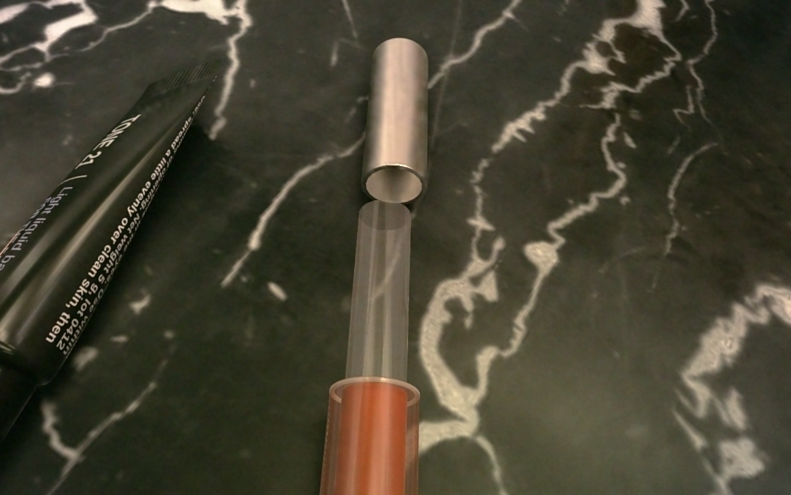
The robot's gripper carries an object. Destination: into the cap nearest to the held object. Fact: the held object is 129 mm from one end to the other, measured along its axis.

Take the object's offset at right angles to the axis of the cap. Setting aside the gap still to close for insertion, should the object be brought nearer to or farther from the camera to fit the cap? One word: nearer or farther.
farther
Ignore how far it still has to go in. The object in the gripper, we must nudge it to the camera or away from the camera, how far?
Away from the camera, 2.0 mm.
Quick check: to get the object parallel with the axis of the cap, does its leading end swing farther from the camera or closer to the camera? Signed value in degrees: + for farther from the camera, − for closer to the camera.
-1
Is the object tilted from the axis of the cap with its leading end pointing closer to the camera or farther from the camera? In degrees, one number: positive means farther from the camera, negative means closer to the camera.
1
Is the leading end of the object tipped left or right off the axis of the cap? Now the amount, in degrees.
0°
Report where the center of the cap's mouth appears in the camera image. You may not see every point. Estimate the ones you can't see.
(393,186)
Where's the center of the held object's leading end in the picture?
(384,215)
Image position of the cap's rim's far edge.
(392,203)
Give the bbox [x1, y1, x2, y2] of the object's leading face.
[359, 199, 410, 230]
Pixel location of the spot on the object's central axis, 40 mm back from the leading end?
(373,411)
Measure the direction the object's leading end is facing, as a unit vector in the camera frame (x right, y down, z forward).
[0.04, -0.84, 0.54]
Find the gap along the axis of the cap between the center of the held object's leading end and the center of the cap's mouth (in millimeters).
9.0 mm
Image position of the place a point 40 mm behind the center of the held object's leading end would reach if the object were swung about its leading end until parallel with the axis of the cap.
(373,412)
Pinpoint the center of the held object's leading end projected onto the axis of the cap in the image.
(392,221)
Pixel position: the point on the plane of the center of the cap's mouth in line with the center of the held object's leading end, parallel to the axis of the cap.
(387,180)
